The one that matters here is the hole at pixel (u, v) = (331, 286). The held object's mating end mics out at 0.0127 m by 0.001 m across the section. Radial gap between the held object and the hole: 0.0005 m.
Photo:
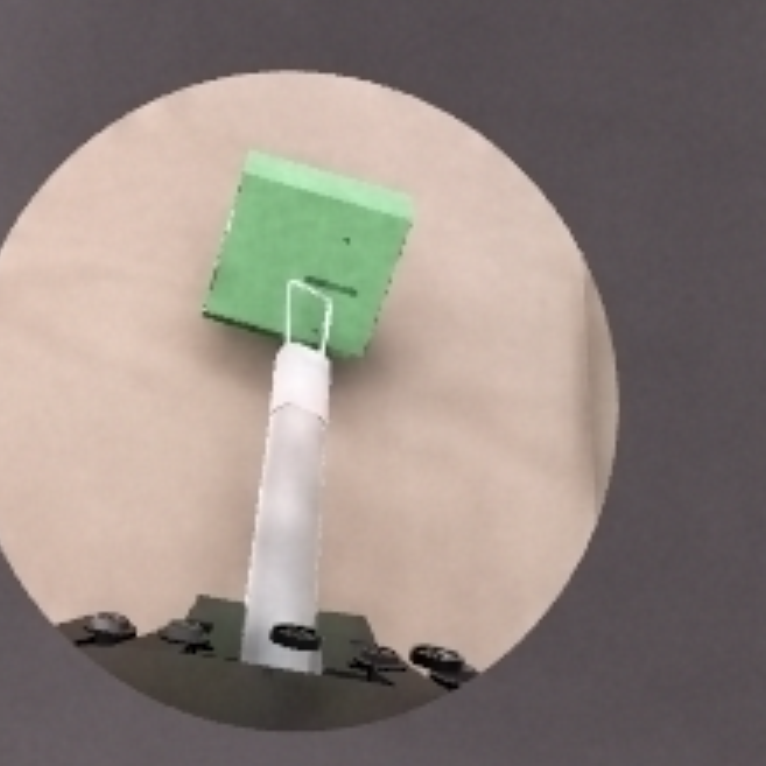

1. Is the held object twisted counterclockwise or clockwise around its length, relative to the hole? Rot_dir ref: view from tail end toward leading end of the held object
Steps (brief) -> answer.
Across its leading end, its midline runs from [290, 277] to [329, 298]
Matched to the hole, that would run from [288, 282] to [332, 293]
So it's rolled about 14° clockwise
Answer: Clockwise
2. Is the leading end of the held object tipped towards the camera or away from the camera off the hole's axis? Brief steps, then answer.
Leading end at [310, 288]
50 mm back along its center line: [297, 431]
If it were straight, that would be at [301, 399]
The difference has a component of 33.9 px away from the camera
At about 4.16 px/mm, that's 33.9 / 4.16 = 8.1 mm
Its tail end leans asin(8.1 / 50) = 9° that way, so its leading end points towards the camera
Answer: Towards
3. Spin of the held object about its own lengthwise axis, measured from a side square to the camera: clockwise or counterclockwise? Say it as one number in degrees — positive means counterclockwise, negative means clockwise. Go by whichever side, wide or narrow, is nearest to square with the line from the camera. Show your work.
Across its leading end, its midline runs from [290, 277] to [329, 298]
Square to the camera, that would run from [287, 285] to [332, 290]
So it's rolled about 26° clockwise
Answer: -26
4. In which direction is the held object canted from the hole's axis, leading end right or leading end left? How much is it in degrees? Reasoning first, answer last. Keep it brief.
Leading end at [310, 288]
50 mm back along its center line: [297, 431]
If it were straight, that would be at [301, 399]
The difference has a component of 2.2 px left
At about 4.93 px/mm, that's 2.2 / 4.93 = 0.4 mm
Its tail end leans asin(0.4 / 50) = 0° that way
Answer: 0°
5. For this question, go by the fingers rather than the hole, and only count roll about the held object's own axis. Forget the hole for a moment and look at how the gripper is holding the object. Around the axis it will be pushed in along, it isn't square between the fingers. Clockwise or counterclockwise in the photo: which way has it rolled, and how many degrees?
clockwise, 25 degrees
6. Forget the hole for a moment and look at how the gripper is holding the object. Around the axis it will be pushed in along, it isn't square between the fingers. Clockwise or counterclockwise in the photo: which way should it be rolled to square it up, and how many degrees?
counterclockwise, 25 degrees
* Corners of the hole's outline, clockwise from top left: [305, 274], [359, 290], [356, 297], [303, 282]
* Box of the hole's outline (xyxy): [303, 274, 359, 297]
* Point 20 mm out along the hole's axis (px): [329, 325]
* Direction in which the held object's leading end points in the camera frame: [0.13, -0.53, 0.84]
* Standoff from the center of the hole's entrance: 1.3 mm
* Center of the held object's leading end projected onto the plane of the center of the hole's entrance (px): [310, 285]
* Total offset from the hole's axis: 5.1 mm
